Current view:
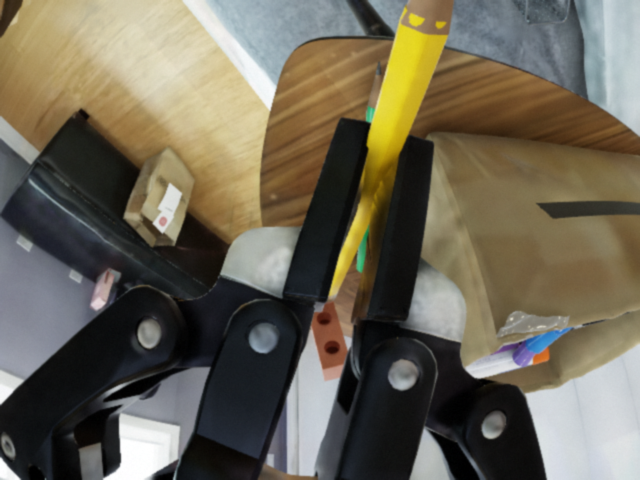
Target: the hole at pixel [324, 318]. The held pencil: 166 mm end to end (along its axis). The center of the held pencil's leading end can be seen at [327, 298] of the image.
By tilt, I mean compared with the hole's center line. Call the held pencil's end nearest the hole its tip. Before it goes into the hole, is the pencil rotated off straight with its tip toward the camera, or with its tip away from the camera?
It's rotated with its tip away from the camera.
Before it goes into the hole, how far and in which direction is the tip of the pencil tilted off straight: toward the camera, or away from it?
12° away from the camera
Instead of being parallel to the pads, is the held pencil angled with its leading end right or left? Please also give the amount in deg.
0°
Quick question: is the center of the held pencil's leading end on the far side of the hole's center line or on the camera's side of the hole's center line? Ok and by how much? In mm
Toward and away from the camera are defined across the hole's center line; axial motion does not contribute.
7 mm to the far side
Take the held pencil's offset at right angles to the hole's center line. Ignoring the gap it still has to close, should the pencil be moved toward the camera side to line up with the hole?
Yes
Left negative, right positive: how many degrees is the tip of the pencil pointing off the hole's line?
-6°
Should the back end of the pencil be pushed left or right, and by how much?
Left, 6°
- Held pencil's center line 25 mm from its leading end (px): [332, 285]
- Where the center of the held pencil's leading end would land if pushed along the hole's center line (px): [327, 307]
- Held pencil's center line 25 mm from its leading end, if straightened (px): [325, 275]
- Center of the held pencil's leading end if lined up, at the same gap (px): [323, 310]
